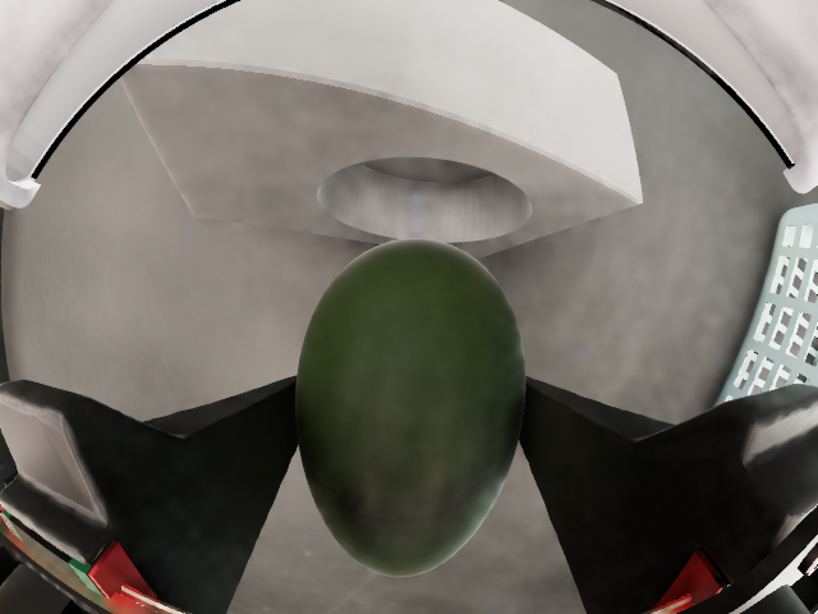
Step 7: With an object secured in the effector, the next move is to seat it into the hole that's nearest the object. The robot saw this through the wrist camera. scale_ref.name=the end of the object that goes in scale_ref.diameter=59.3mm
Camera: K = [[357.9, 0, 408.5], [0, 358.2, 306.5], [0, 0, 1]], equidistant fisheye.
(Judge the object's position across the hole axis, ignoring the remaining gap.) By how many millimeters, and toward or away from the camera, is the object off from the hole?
5.7 mm away from the camera.

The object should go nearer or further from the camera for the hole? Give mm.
Nearer, 5.7 mm.
